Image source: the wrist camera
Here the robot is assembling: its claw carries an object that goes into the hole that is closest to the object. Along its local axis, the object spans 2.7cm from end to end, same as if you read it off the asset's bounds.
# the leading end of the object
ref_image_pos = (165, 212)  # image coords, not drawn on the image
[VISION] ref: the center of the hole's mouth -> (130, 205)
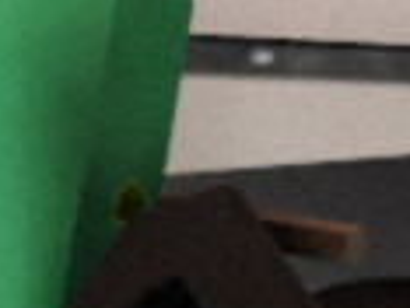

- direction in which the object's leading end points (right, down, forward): [-0.73, -0.10, 0.68]
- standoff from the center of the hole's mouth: 7.8 mm
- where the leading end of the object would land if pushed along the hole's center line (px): (111, 204)
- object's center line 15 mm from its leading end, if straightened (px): (276, 229)
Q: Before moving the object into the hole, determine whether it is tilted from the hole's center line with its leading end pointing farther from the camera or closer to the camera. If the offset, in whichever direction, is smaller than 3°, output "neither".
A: farther
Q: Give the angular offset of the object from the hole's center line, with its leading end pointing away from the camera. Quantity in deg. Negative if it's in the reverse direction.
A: 7
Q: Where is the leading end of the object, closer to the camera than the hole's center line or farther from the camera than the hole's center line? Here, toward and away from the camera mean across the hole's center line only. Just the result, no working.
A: closer
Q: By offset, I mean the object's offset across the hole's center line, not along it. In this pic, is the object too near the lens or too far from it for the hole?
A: Too near
